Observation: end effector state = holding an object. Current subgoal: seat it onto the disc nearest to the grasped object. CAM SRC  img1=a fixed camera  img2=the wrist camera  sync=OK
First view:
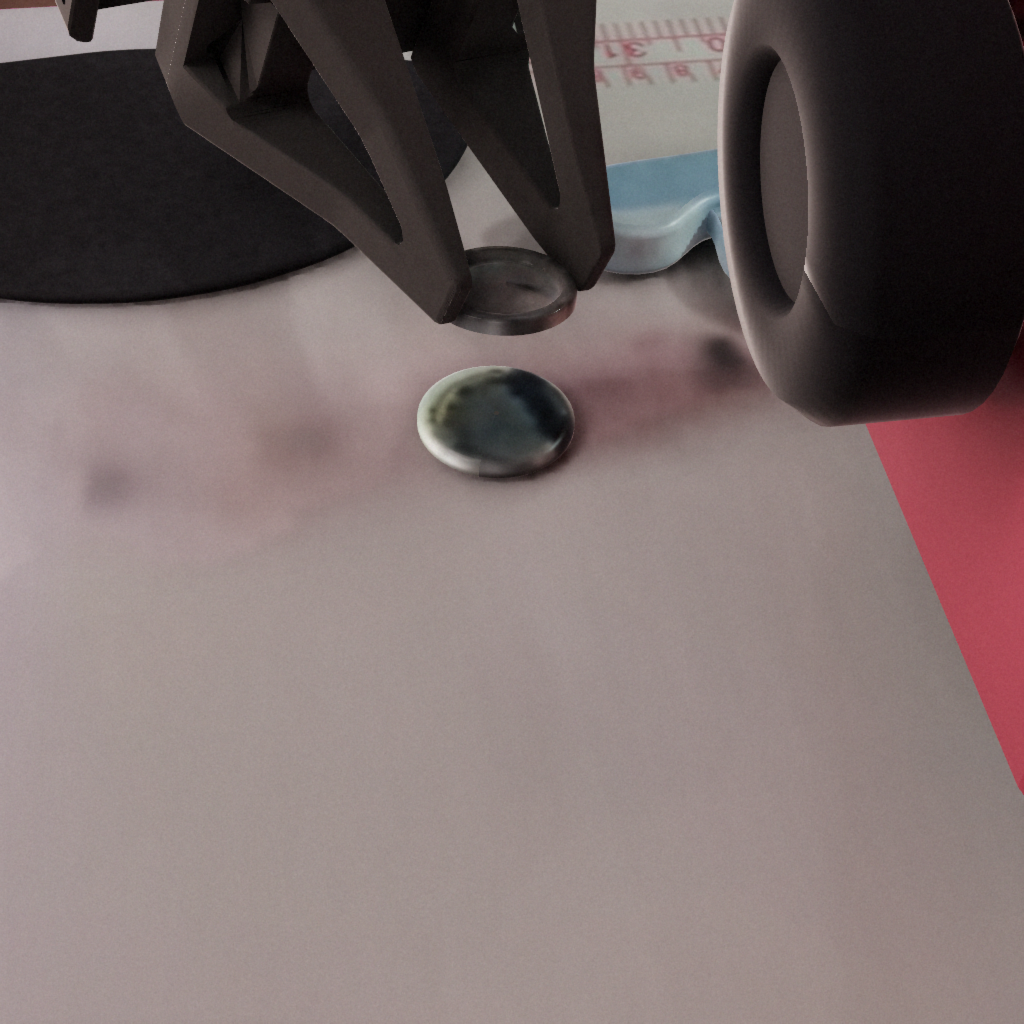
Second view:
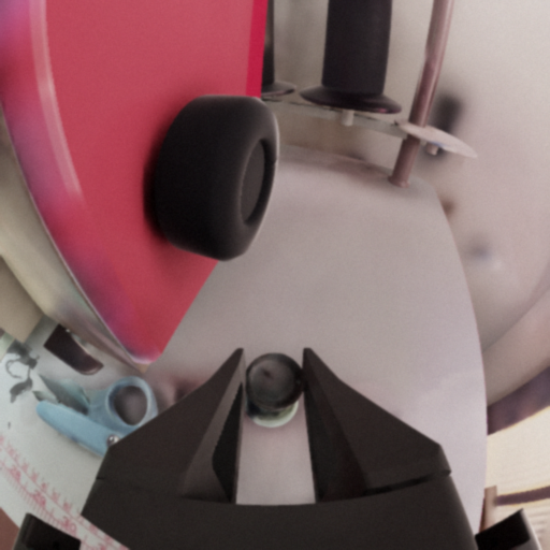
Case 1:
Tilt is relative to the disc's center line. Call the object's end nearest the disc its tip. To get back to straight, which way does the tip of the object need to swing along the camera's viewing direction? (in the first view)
Away from the camera

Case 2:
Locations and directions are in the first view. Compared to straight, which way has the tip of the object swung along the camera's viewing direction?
Toward the camera

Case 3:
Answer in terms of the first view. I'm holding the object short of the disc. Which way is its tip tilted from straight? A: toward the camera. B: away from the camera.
A
